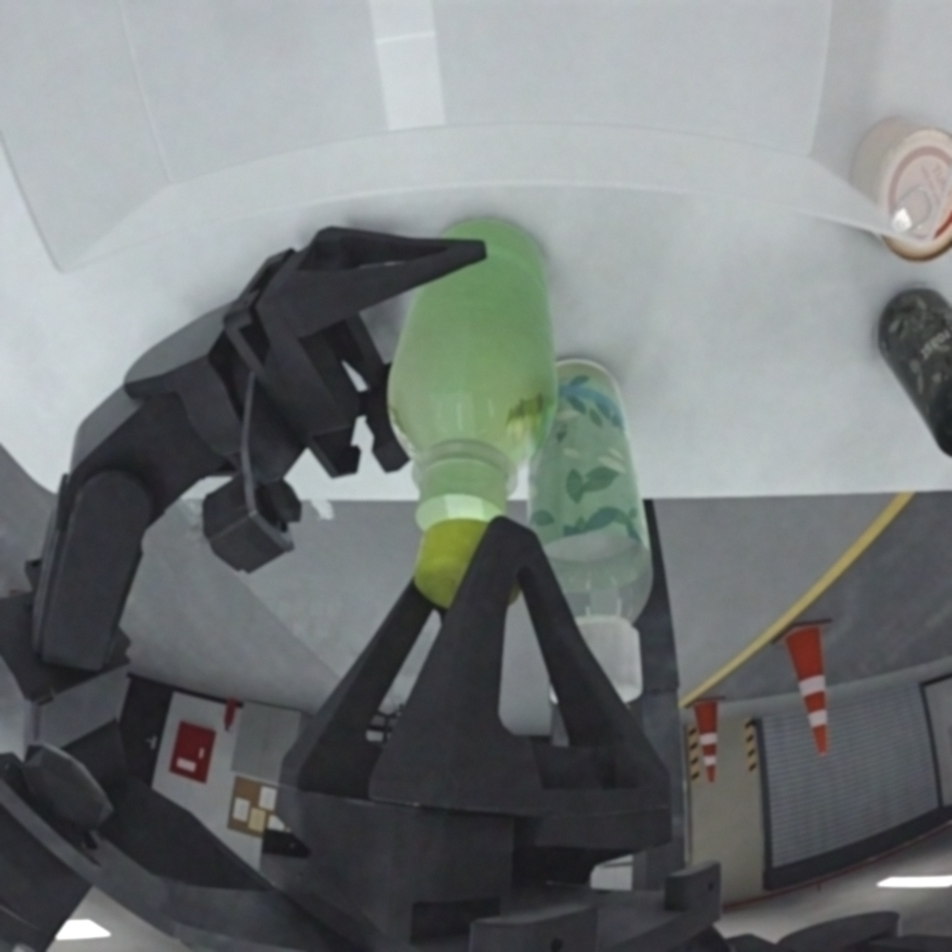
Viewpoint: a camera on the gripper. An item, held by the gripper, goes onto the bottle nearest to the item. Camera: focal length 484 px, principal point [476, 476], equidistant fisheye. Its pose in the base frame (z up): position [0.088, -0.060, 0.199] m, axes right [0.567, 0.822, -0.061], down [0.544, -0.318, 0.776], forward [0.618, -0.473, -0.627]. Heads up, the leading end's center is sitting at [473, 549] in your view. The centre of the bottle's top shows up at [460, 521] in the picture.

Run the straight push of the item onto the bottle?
Not yet. Tilt the item's tail end 5° right and 3° to the far side, pivoting on its leading end. Move the item 4.4 mm left and 5.5 mm to the near side. Then guide it straight on.
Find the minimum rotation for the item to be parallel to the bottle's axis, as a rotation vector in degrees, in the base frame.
[-2, 5, 0]
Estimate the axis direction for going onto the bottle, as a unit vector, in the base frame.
[0.00, 0.00, -1.00]
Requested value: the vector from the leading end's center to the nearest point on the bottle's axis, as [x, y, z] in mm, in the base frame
[-7.0, -0.1, 0.0]
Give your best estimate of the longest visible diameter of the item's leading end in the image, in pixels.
105 px
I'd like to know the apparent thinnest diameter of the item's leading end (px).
57 px
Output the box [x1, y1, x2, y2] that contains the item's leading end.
[422, 517, 525, 576]
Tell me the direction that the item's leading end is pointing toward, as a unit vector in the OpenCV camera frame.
[0.14, -0.74, 0.66]
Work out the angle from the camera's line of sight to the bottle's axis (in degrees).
57°
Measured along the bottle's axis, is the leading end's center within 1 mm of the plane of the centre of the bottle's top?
No
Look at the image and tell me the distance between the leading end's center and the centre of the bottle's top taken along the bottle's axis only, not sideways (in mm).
5.8 mm
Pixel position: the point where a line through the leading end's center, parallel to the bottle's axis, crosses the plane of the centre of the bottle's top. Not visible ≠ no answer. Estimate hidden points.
[474, 532]
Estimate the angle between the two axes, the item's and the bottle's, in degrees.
6°
